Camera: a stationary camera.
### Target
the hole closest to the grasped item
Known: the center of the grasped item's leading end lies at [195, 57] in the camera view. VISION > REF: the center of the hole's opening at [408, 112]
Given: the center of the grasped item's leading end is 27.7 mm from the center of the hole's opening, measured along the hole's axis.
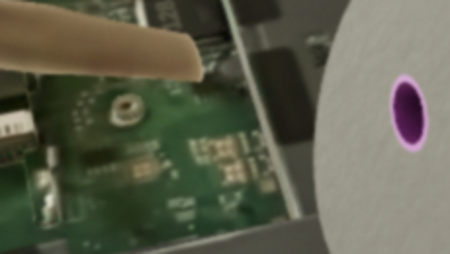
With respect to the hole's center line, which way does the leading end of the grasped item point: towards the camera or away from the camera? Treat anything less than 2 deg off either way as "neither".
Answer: Away
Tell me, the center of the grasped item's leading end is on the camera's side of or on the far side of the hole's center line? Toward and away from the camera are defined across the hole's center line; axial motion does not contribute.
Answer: Far side
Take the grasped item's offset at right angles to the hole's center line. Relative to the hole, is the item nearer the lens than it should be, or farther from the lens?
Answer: Farther
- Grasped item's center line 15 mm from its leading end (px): [63, 41]
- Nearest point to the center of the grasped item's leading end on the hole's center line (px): [194, 86]
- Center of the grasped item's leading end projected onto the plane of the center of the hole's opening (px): [407, 87]
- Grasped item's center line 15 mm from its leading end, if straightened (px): [59, 39]
